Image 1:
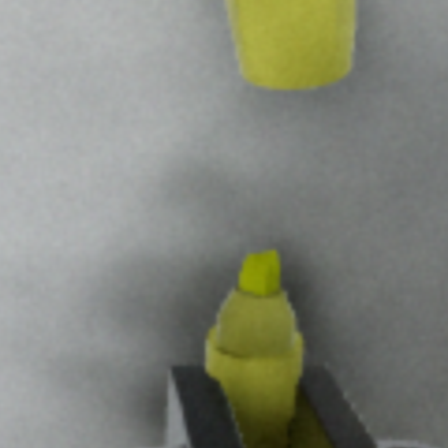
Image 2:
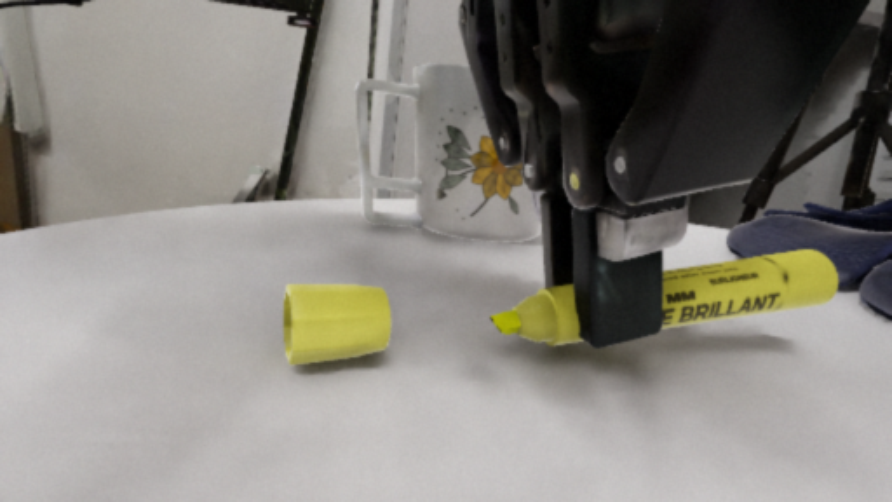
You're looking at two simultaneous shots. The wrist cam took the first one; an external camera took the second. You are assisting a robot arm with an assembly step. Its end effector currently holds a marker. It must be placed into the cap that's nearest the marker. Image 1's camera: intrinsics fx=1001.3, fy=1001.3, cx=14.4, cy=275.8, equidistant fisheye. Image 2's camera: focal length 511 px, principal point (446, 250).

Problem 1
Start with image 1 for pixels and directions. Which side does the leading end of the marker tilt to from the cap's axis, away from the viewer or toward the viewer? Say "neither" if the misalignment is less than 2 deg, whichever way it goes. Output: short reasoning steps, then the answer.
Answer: Leading end at (264, 248)
30 mm back along its center line: (252, 414)
If it were straight, that would be at (272, 397)
The difference has a component of 18.6 px toward the viewer
At about 3.69 px/mm, that's 18.6 / 3.69 = 5.0 mm
Its rear end leans asin(5.0 / 30) = 10° that way, so its leading end points away from the viewer
Answer: Away
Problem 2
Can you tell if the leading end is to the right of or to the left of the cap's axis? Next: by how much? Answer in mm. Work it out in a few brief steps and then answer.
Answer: Leading end at (264, 248), cap at (295, 69)
Gap along the axis ≈ 29.1 mm
Pushed straight in, it lands at (250, 74)
Its miss has a component of 45.5 px to the left
Scale that way ≈ 6.88 px/mm
Offset = 45.5 / 6.88 = 6.6 mm
Answer: 6.6 mm left
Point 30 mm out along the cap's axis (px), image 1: (306, 249)
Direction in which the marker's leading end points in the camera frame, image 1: [-0.03, -0.92, -0.38]
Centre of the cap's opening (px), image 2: (381, 318)
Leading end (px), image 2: (491, 323)
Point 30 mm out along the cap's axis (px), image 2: (483, 312)
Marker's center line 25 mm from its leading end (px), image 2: (575, 310)
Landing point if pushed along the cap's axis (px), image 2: (389, 330)
